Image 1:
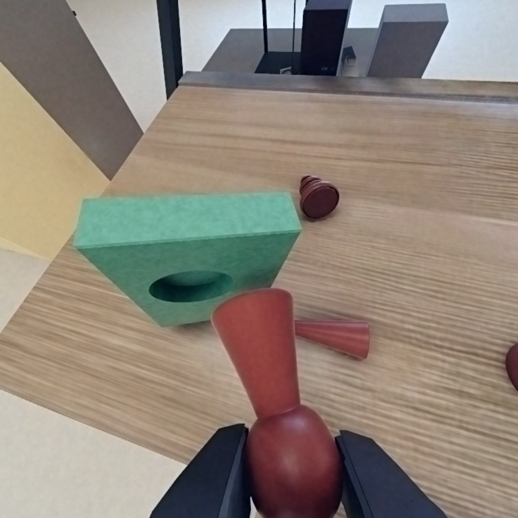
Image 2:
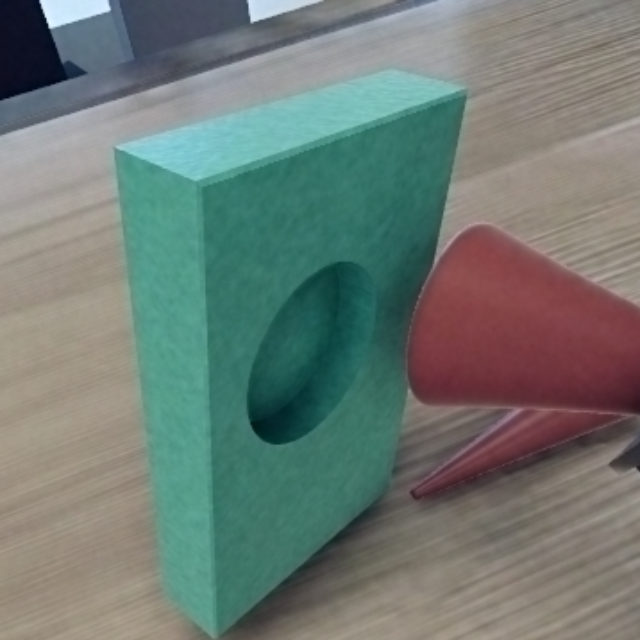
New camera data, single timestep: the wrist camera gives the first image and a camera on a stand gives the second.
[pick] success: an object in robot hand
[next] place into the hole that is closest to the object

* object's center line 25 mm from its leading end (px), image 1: [267, 362]
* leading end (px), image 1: [252, 306]

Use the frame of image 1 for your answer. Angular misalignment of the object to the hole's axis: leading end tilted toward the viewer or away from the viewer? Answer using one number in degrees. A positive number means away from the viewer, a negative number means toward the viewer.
6
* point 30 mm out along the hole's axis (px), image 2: [442, 424]
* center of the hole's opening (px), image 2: [316, 357]
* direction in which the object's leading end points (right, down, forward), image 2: [-0.77, -0.35, 0.53]
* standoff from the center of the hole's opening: 14 mm
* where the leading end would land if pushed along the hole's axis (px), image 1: [246, 278]
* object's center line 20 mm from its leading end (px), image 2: [542, 342]
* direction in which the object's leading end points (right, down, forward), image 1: [-0.27, -0.81, 0.52]
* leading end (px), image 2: [449, 315]

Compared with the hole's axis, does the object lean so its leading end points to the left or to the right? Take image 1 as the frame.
left

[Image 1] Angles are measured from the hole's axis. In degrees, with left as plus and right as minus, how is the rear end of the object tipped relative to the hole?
-4°
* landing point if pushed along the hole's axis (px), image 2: [393, 290]
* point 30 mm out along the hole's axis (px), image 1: [198, 353]

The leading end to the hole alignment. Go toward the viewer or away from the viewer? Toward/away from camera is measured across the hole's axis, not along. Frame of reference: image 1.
away
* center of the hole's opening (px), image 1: [194, 288]

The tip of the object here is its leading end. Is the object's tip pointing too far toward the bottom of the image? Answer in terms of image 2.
Yes

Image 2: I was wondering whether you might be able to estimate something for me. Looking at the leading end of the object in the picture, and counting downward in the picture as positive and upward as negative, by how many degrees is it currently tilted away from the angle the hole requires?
+7°
